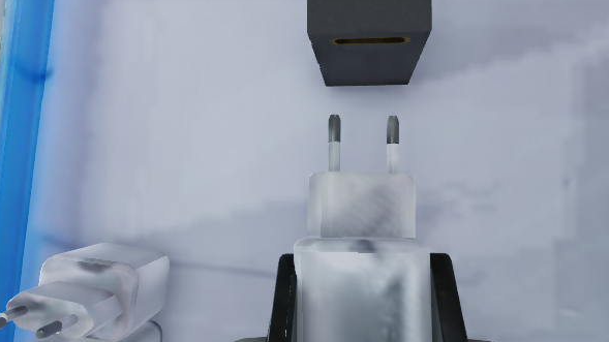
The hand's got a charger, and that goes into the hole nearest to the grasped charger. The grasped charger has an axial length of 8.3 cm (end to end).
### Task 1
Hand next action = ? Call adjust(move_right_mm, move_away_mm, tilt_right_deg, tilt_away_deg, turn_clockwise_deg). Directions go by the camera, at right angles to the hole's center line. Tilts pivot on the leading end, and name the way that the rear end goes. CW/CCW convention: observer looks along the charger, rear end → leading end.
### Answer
adjust(2.2, 10.0, 1, 6, 0)
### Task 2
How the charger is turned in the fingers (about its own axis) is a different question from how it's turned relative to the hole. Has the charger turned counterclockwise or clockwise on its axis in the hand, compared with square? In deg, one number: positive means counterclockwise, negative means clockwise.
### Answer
-3.7
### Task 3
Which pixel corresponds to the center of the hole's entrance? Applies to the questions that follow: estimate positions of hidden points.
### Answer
(370, 40)
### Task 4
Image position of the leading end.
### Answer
(363, 114)
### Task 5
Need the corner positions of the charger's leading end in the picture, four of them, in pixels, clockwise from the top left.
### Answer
(329, 112), (399, 114), (397, 116), (328, 115)
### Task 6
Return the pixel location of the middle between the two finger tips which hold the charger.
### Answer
(362, 268)
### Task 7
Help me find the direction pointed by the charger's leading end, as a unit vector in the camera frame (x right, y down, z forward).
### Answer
[0.01, -0.99, 0.11]
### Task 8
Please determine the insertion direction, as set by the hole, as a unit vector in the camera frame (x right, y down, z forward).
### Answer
[0.00, -1.00, 0.02]
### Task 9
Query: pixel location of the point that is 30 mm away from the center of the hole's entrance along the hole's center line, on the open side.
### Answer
(370, 129)
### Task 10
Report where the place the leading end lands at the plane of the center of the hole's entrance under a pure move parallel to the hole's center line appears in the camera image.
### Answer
(363, 30)
